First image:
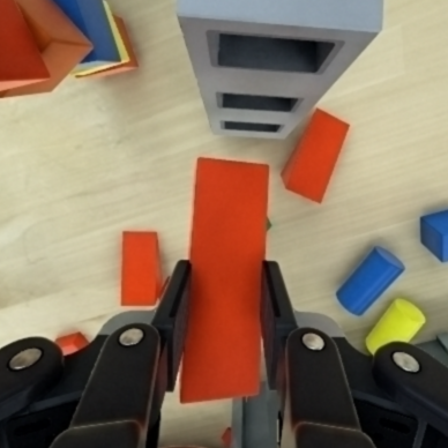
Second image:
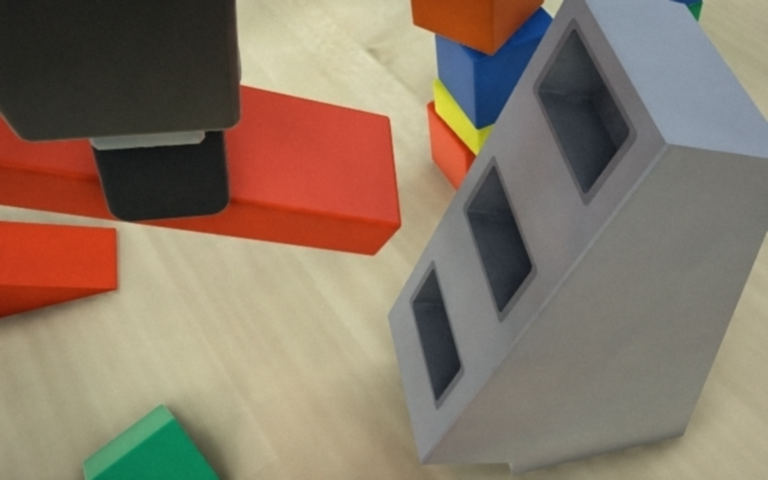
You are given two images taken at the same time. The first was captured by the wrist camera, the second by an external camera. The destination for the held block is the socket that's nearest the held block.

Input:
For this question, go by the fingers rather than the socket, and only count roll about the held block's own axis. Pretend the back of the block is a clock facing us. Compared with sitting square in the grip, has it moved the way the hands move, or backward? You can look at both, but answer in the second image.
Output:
It has moved the way the hands move, 12.0°.

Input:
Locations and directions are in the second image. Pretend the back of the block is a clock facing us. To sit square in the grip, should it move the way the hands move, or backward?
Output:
It should move backward, 12.0°.

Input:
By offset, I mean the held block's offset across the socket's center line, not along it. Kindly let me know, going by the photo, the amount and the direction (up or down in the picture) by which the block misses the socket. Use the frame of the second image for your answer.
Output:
Up, 9.1 mm

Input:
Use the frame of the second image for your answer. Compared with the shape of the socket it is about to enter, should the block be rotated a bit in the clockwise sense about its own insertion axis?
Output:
No

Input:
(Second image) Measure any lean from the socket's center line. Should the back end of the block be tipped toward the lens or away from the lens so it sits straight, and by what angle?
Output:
Away from the lens, 2.8°

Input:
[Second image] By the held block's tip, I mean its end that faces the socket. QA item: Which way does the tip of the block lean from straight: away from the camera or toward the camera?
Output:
The tip leans 2.8° away from the camera.

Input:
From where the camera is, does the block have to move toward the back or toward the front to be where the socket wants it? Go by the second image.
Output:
front

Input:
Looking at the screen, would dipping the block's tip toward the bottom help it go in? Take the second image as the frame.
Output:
No
